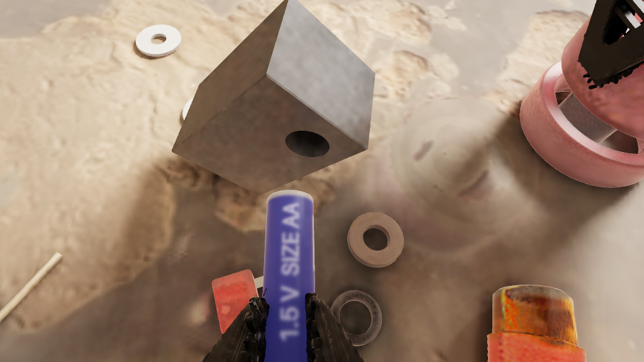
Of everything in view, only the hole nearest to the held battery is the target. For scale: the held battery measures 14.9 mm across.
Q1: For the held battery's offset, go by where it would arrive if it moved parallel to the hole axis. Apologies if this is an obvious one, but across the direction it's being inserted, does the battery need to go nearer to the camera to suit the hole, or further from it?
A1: nearer

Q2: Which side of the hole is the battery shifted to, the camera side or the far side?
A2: The far side, 2.1 mm.

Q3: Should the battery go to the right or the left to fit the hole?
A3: It should go to the right.

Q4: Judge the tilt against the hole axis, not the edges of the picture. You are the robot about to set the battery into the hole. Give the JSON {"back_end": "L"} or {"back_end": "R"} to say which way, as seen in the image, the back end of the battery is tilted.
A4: {"back_end": "R"}

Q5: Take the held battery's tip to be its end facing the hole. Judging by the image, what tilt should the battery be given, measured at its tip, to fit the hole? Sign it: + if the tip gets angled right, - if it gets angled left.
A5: 10°

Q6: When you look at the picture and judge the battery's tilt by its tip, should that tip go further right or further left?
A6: The tip should go further right.
